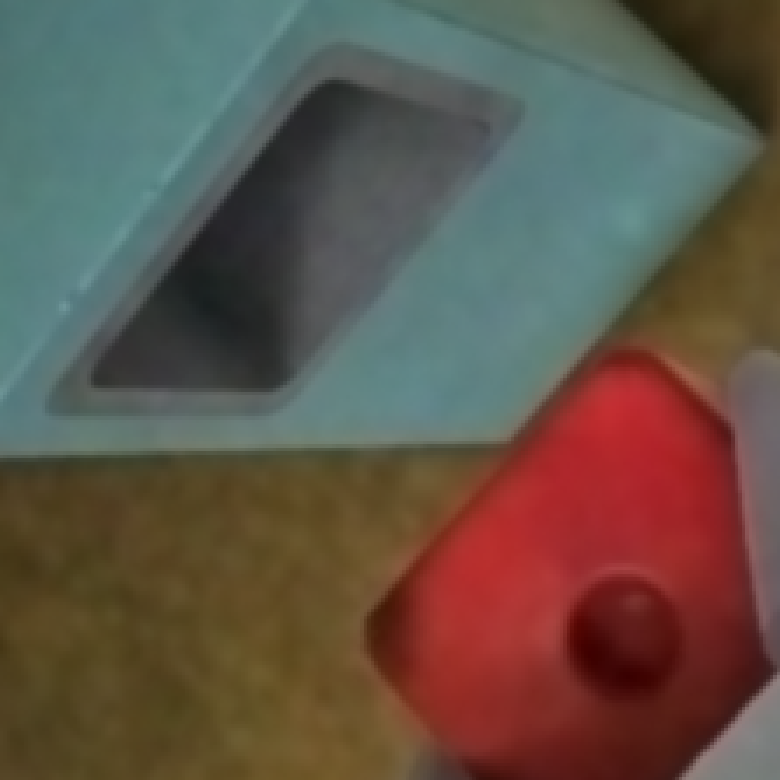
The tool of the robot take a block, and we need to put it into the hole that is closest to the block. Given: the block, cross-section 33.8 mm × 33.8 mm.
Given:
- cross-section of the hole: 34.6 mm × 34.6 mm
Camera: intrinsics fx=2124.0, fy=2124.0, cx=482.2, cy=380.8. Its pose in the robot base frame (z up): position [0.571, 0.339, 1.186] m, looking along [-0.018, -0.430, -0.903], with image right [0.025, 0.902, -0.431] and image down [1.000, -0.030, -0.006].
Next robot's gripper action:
Twist the block 8.7 deg anticlockwise, as seen from its back end. Then push it straight in.

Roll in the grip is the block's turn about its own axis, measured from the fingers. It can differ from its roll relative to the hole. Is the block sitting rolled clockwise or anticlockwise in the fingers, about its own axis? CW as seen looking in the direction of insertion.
clockwise

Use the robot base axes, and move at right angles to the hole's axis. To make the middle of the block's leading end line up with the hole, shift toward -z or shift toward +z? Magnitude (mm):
0.0 mm

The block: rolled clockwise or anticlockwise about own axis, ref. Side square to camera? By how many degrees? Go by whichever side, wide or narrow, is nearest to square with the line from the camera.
anticlockwise, 9.3 deg

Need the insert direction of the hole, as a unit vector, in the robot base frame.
[-0.70, -0.71, 0.00]

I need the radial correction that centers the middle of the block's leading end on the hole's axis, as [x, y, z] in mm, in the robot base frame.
[0.0, 0.0, 0.0]

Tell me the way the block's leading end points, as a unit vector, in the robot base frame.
[-0.69, -0.72, 0.00]

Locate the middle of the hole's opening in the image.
[300, 250]

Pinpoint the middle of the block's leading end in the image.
[537, 497]

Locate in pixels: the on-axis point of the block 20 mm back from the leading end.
[702, 664]

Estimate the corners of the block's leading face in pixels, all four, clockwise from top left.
[616, 326], [712, 379], [472, 638], [335, 634]

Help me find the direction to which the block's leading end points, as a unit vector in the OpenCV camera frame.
[-0.67, -0.67, 0.32]

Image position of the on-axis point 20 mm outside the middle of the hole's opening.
[445, 402]

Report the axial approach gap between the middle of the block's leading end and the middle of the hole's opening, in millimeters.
32.0 mm

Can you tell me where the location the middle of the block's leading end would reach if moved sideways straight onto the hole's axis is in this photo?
[537, 497]

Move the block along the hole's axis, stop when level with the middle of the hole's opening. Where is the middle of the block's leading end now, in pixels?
[300, 249]
